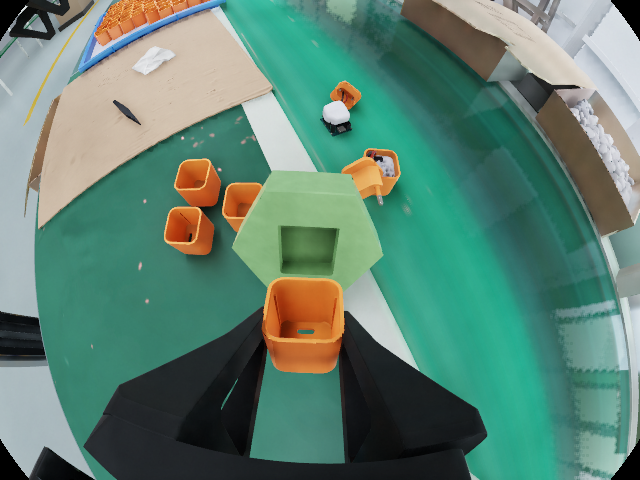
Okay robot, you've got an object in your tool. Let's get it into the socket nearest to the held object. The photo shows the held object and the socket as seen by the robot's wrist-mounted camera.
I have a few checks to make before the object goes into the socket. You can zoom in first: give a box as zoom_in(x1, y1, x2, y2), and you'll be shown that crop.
zoom_in(180, 160, 380, 360)
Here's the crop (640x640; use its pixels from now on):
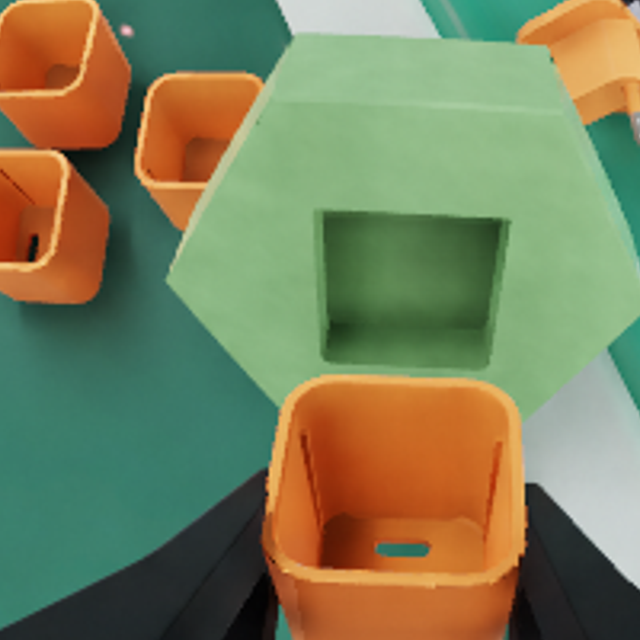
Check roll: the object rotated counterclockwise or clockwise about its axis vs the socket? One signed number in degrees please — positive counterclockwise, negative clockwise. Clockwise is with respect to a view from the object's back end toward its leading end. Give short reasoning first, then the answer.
Across its leading end, its midline runs from [319, 446] to [488, 452]
Matched to the socket, that would run from [319, 444] to [488, 454]
So it's rolled about 2° counterclockwise
Answer: 2
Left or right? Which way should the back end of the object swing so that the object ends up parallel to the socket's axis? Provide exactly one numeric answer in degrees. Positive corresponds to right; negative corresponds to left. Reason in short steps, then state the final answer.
Leading end at [403, 450]
30 mm back along its center line: [393, 628]
If it were straight, that would be at [396, 625]
The difference has a component of 3.6 px left
At about 7.64 px/mm, that's 3.6 / 7.64 = 0.5 mm
Its back end leans asin(0.5 / 30) = 1° that way, so its leading end points right
Answer: 1
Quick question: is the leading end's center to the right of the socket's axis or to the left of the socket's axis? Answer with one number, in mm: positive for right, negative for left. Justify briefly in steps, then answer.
Leading end at [403, 450], socket at [407, 296]
Gap along the axis ≈ 33.8 mm
Pushed straight in, it lands at [410, 304]
Its miss has a component of 2.8 px right
Scale that way ≈ 5.51 px/mm
Offset = 2.8 / 5.51 = 0.5 mm
Answer: 0.5
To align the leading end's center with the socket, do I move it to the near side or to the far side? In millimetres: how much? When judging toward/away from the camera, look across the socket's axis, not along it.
1.8 mm to the near side
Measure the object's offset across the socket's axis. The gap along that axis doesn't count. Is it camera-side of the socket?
No.
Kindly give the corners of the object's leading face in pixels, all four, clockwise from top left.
[309, 370], [497, 377], [481, 513], [328, 507]
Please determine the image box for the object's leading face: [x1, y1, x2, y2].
[309, 370, 497, 513]
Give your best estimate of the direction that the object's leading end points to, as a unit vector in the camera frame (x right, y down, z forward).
[0.01, -0.64, 0.77]
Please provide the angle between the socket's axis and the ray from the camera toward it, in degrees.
41
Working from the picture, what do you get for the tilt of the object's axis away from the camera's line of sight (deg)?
53
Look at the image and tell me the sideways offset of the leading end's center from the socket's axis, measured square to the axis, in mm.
1.9
